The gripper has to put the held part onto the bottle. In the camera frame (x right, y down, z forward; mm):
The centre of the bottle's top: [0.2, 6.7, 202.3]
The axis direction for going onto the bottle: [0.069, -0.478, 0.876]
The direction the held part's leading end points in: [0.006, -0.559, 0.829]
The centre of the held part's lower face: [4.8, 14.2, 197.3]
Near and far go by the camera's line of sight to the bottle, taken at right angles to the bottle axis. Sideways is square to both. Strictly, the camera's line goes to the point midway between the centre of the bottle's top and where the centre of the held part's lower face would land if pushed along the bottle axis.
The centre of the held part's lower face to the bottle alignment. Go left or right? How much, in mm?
left, 5.5 mm
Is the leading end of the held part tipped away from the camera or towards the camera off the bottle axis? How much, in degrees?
towards, 5°
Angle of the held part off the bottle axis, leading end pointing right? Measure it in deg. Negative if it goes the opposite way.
-4
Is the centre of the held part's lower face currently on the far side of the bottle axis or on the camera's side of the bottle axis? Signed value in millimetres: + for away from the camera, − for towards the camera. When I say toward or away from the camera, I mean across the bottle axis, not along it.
3.7
